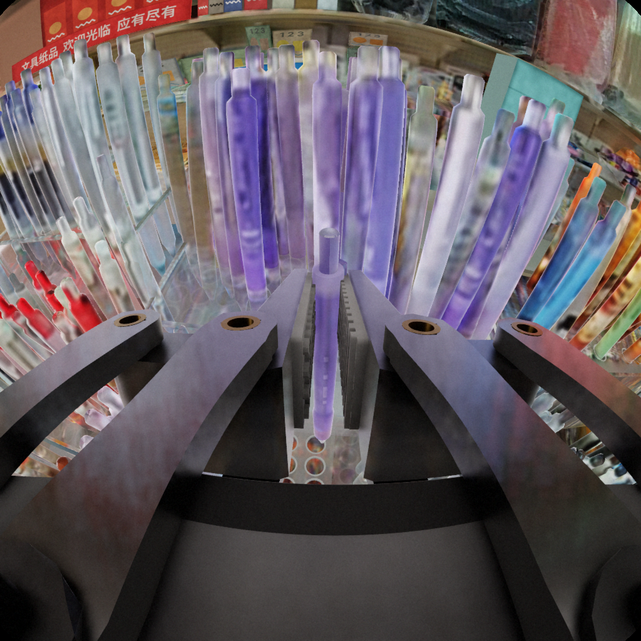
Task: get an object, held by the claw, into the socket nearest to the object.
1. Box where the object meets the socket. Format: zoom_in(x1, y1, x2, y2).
zoom_in(280, 390, 380, 490)
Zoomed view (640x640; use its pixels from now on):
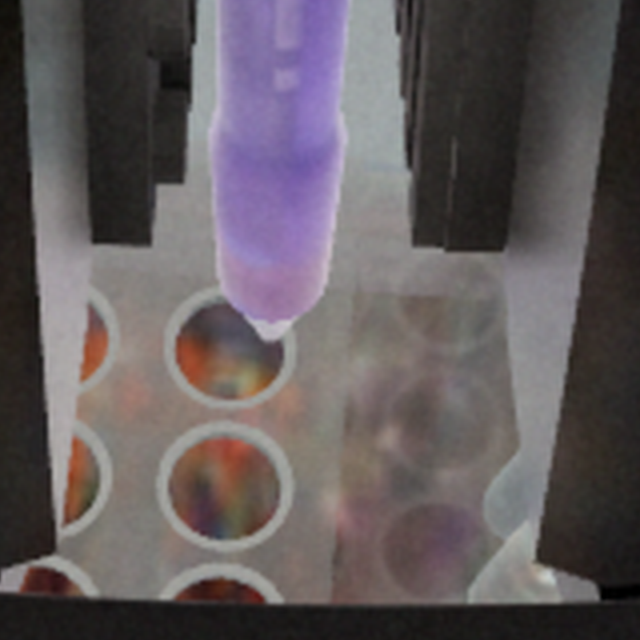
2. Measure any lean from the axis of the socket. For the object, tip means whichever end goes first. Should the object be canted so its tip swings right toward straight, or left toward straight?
Left
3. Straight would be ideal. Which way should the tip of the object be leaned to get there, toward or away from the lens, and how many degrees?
Away from the lens, 6°
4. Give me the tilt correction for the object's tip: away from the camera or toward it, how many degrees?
Away from the camera, 6°
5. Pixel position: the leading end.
(270, 336)
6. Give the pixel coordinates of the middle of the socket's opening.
(230, 346)
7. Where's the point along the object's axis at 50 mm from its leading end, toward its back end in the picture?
(279, 98)
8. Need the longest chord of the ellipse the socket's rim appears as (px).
112 px
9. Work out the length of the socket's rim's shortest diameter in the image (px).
104 px
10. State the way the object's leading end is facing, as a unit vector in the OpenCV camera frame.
[-0.01, 0.71, 0.70]
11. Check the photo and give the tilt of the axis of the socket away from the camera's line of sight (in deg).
15°
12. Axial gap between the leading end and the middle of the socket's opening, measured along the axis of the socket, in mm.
4 mm
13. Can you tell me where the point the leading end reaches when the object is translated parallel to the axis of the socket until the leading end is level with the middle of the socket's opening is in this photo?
(267, 347)
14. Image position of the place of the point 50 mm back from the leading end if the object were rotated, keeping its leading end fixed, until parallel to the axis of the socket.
(313, 169)
